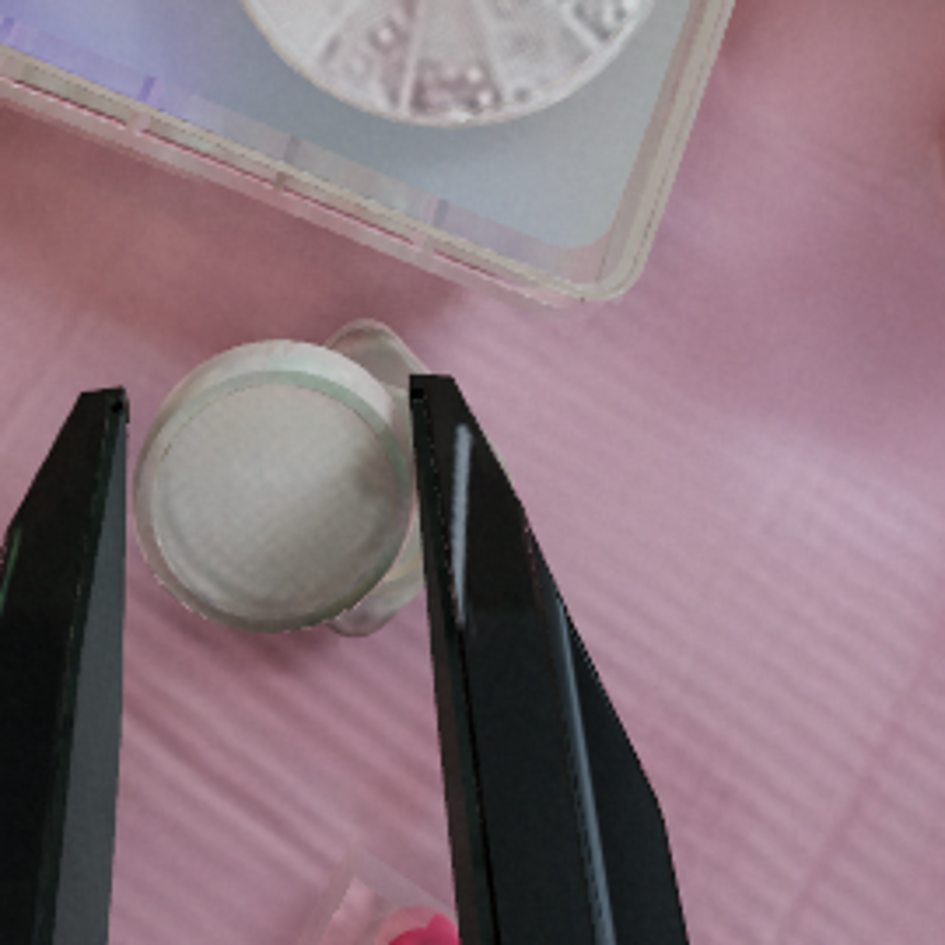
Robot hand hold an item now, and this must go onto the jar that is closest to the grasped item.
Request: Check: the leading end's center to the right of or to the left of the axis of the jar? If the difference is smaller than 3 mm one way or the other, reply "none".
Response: Left

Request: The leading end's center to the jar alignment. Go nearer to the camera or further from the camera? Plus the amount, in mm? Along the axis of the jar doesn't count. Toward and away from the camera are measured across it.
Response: 8.1 mm further

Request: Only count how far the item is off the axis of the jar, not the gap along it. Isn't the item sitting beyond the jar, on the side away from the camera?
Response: No

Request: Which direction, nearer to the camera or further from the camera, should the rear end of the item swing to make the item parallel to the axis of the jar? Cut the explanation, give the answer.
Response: Nearer

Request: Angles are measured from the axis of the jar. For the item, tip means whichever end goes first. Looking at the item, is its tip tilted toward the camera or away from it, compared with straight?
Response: toward
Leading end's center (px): [275, 472]
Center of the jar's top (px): [363, 491]
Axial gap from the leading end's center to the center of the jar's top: 17.9 mm
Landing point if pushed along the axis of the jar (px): [277, 430]
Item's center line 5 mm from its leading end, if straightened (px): [275, 485]
